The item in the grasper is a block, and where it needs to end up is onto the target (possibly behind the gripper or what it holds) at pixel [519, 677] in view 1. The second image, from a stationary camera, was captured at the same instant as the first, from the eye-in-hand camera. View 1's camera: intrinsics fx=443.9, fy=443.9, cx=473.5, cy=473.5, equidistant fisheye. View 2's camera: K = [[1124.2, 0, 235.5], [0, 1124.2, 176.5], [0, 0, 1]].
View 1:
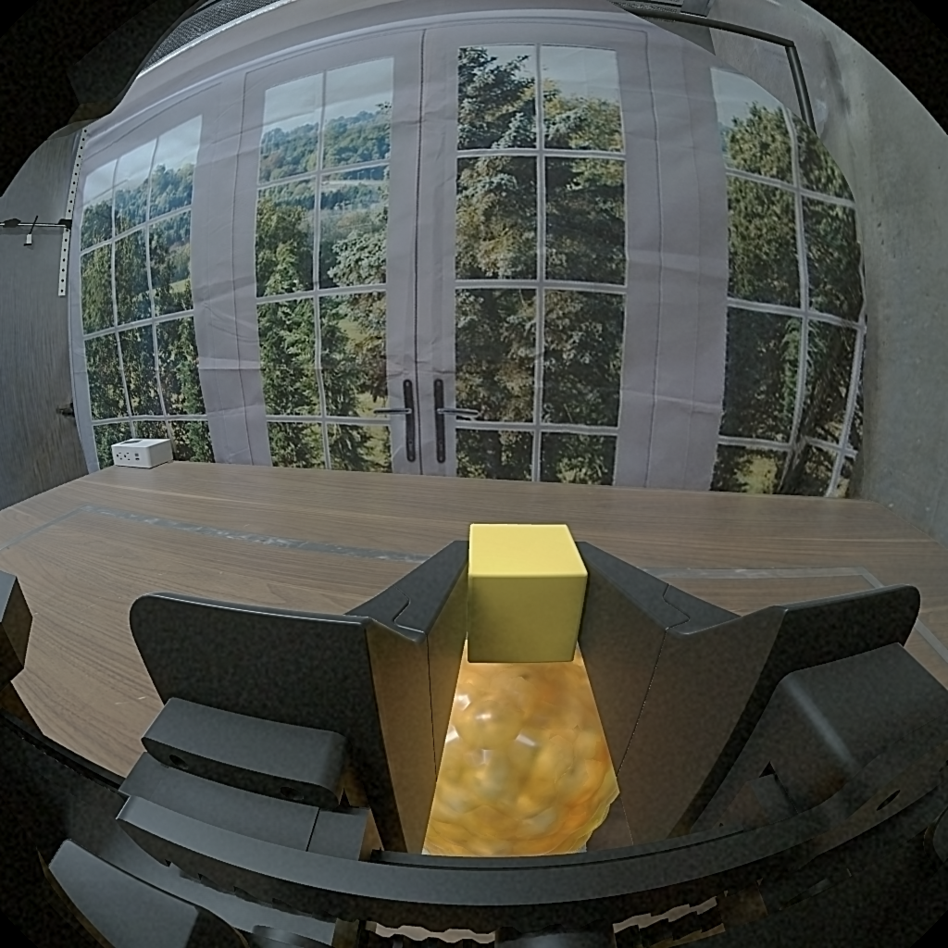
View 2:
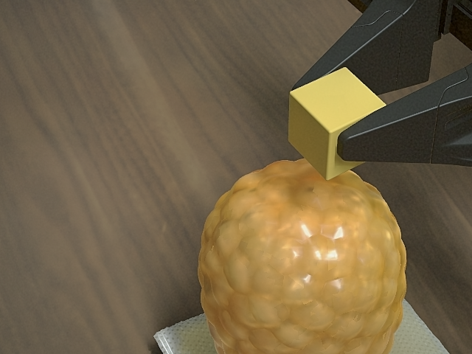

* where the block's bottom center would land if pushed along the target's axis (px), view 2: (332, 188)
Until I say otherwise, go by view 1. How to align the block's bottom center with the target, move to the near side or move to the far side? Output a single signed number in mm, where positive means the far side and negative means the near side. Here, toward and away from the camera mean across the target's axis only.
+6.7
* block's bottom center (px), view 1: (517, 631)
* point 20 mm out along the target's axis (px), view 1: (524, 623)
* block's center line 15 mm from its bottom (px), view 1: (521, 582)
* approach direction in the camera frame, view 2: [0.03, 0.67, 0.74]
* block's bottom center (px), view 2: (334, 147)
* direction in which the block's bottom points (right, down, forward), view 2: [0.01, 0.69, 0.73]
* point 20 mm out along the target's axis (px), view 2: (315, 155)
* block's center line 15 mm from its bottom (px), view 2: (336, 118)
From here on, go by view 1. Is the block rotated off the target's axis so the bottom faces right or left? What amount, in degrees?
left, 1°
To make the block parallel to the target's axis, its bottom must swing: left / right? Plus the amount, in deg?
right, 1°
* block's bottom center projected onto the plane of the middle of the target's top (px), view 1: (512, 693)
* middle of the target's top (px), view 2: (314, 191)
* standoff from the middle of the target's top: 22.2 mm
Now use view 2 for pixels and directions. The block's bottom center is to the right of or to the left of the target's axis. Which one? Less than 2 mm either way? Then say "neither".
right
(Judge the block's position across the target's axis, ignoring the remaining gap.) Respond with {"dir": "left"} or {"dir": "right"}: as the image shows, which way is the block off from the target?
{"dir": "right"}
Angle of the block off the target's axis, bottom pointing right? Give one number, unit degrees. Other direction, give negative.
-1
